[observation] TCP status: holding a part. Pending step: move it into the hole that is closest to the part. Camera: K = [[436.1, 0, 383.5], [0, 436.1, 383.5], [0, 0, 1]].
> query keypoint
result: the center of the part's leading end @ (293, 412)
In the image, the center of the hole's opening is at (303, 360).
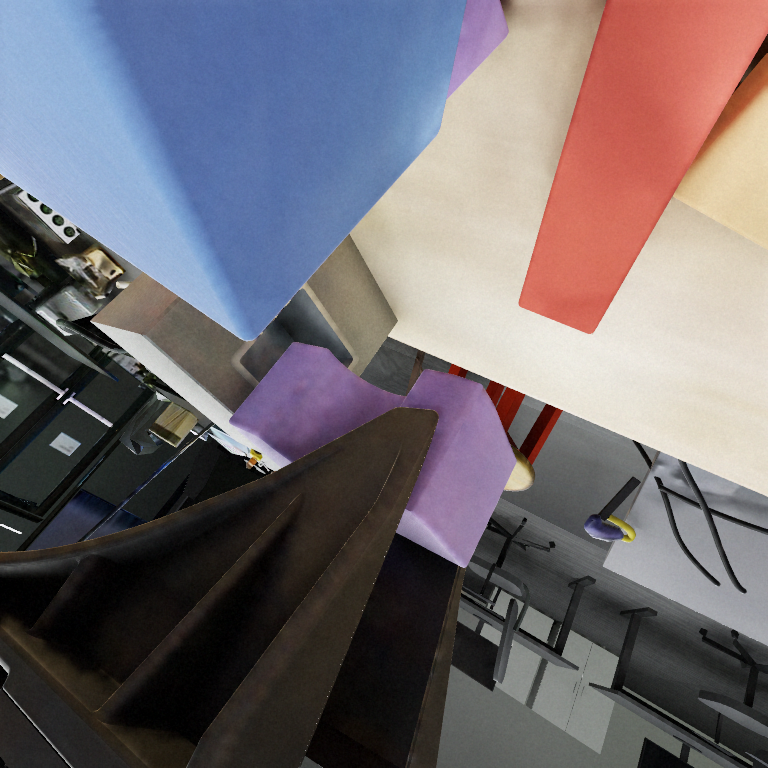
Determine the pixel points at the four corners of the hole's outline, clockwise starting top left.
(302, 286), (354, 359), (304, 428), (238, 361)
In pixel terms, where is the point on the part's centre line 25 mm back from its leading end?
(340, 429)
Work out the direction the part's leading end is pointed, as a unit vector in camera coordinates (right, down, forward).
[-0.76, -0.19, 0.63]
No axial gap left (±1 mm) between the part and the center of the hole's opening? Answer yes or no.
no
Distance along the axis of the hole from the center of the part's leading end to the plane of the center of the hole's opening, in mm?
7.9 mm
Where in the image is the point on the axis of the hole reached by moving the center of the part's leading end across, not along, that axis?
(316, 363)
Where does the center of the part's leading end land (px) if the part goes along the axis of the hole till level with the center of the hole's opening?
(280, 407)
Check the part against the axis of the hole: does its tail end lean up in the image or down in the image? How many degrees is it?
1° down
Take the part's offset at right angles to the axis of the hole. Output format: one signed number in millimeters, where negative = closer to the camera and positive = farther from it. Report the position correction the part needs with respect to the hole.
4.2
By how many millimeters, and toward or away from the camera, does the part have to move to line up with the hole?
4.2 mm away from the camera.
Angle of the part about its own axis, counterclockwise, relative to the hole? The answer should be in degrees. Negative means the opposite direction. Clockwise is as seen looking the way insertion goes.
0
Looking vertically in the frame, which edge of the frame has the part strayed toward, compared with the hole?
The bottom edge
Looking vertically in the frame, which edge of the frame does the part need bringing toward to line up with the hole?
The top edge
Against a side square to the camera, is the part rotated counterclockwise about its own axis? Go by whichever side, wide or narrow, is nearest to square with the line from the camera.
no
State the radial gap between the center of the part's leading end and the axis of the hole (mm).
20.4
